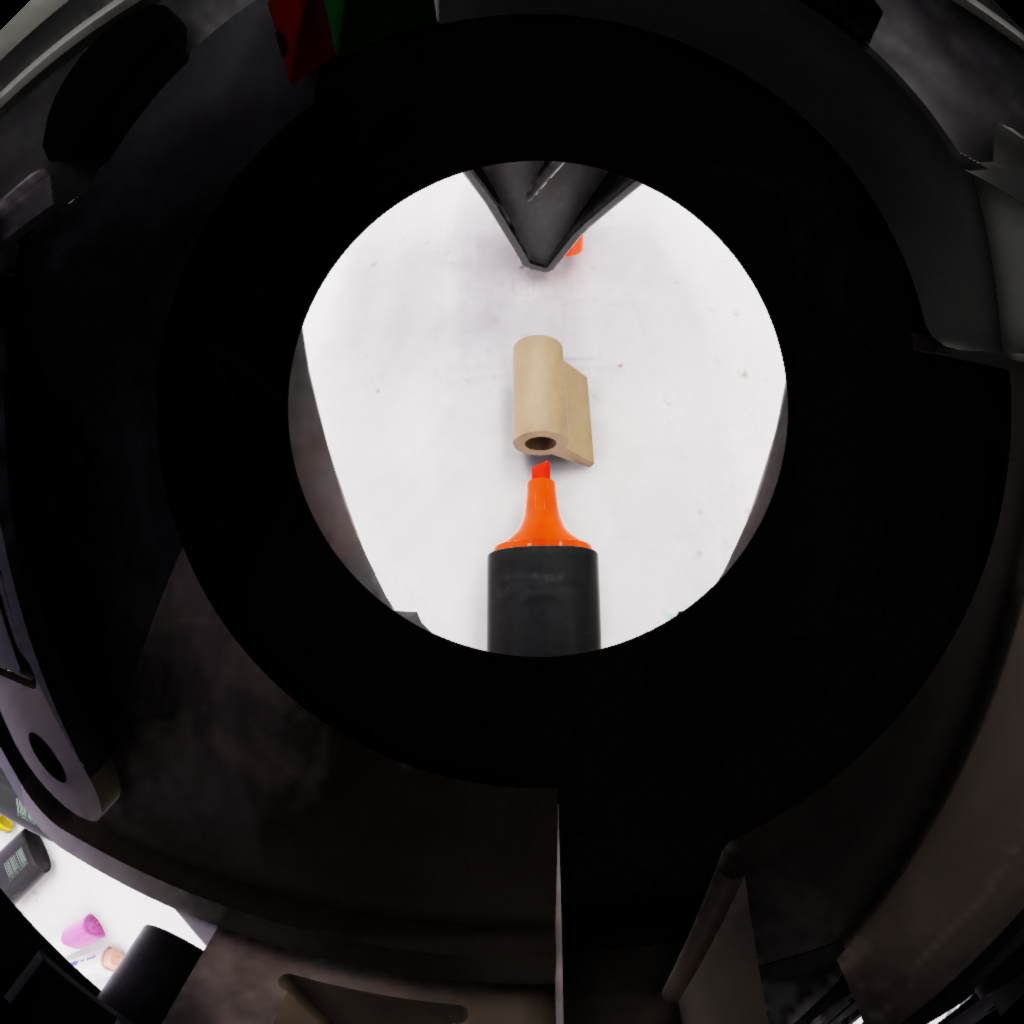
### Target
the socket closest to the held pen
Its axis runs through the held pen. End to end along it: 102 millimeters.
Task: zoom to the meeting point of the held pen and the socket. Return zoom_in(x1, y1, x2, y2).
zoom_in(440, 360, 610, 530)
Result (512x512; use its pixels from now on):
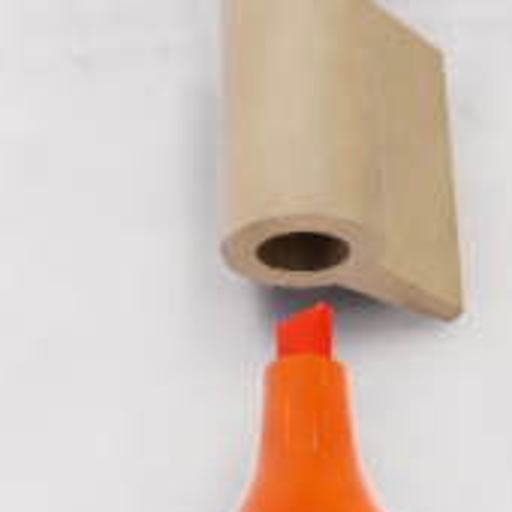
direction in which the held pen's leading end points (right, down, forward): [0.01, -0.91, 0.42]

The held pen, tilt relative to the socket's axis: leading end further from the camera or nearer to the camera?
further

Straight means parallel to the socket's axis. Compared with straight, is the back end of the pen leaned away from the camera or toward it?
Toward the camera
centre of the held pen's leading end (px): [305, 308]
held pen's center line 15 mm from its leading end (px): [309, 457]
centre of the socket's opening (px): [303, 252]

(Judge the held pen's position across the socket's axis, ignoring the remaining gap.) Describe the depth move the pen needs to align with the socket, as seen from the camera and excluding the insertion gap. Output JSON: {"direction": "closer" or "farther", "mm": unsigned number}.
{"direction": "farther", "mm": 6}

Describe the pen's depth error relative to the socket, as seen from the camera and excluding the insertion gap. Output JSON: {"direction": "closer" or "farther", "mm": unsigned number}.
{"direction": "closer", "mm": 6}
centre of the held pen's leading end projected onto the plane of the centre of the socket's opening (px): [302, 222]
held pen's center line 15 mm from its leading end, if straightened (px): [309, 464]
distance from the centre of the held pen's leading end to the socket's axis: 6 mm
